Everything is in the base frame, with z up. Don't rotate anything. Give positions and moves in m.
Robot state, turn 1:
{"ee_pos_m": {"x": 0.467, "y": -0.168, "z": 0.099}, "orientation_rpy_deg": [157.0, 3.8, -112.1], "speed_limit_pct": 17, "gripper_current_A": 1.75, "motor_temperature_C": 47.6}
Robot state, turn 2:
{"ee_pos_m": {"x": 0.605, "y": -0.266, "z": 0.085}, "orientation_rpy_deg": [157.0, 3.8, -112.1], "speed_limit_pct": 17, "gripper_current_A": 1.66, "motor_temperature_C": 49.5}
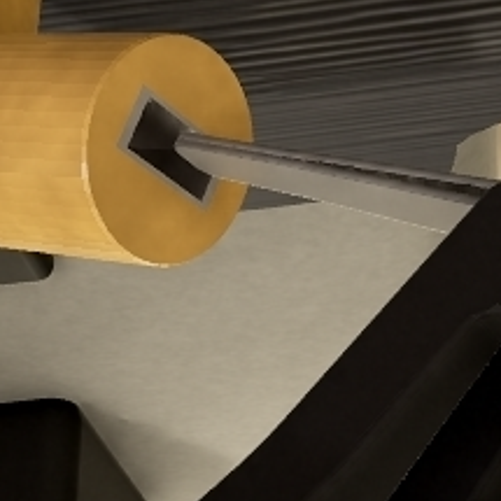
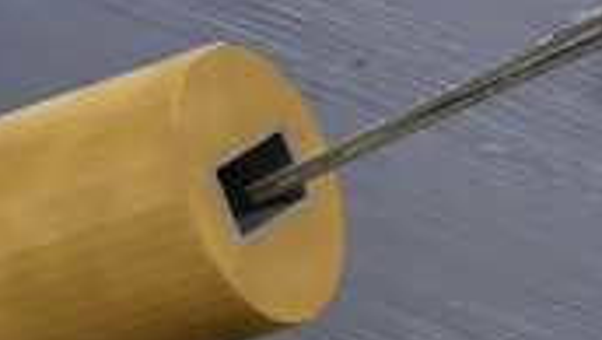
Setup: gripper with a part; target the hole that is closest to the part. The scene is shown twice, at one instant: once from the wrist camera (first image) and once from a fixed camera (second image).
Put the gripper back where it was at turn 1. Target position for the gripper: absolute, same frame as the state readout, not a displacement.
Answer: {"x": 0.467, "y": -0.168, "z": 0.099}
